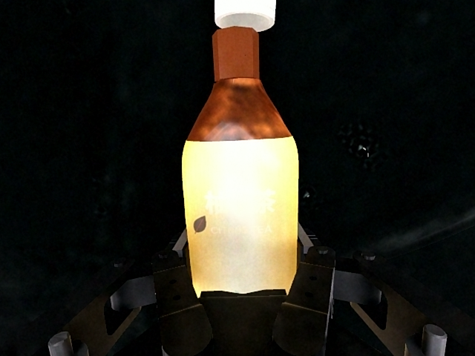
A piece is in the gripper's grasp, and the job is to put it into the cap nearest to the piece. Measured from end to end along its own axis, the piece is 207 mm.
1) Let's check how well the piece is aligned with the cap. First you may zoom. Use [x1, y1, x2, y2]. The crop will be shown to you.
[140, 0, 380, 240]
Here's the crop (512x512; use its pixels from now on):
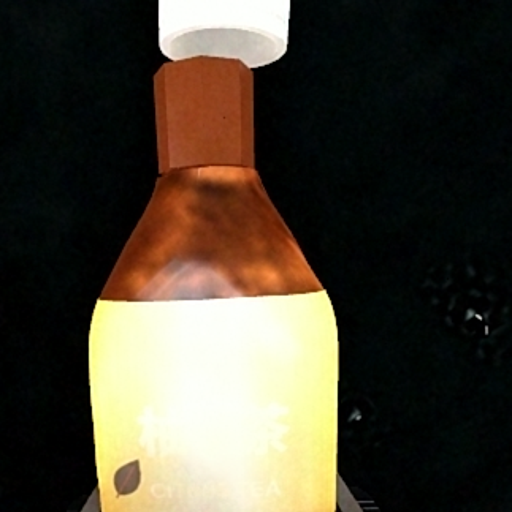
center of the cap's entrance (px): (222, 49)
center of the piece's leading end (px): (202, 73)
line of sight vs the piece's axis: 73°
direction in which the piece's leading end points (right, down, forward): [-0.04, -0.97, -0.25]
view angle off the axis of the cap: 72°
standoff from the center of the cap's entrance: 4.5 mm
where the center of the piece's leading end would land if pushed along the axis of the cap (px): (203, 52)
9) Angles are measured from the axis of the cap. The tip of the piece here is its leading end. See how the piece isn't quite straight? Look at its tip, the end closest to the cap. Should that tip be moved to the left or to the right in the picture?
Right
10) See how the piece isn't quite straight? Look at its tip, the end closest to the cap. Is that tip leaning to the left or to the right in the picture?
Left
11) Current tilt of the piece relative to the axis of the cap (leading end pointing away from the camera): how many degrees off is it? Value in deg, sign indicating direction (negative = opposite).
1
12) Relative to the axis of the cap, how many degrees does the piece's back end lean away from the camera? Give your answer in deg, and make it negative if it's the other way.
-1
